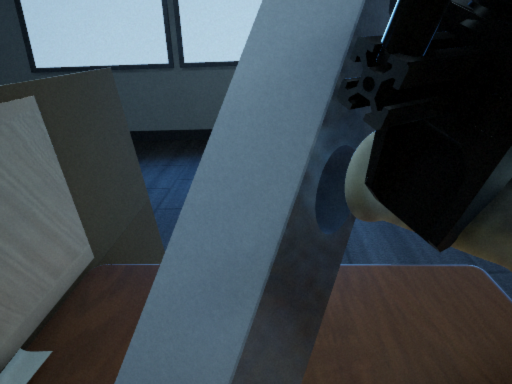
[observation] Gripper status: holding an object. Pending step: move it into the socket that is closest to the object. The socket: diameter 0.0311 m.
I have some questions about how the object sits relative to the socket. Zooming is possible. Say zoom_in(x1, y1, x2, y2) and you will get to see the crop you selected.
zoom_in(212, 40, 512, 340)
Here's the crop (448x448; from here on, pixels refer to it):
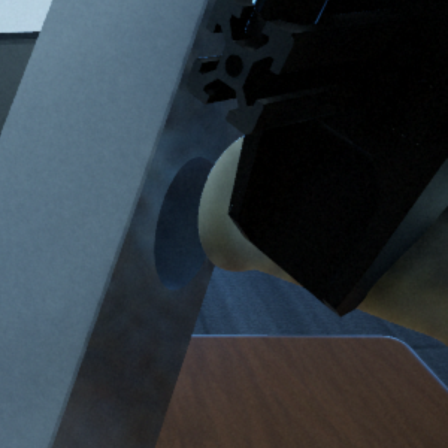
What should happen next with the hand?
Tilt the object's back end 4° toward the top of the picture and 16° away from the viewer, pivoting on its leading end. Shift the object 7.2 mm toward the bottom of the picture and 2.5 mm away from the viewer. Then push it straight in.
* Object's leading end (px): (247, 203)
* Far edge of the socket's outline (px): (215, 228)
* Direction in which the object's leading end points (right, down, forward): [-0.56, -0.26, 0.79]
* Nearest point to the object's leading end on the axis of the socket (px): (243, 236)
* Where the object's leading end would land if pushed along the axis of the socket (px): (191, 192)
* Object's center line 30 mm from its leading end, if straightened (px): (407, 233)
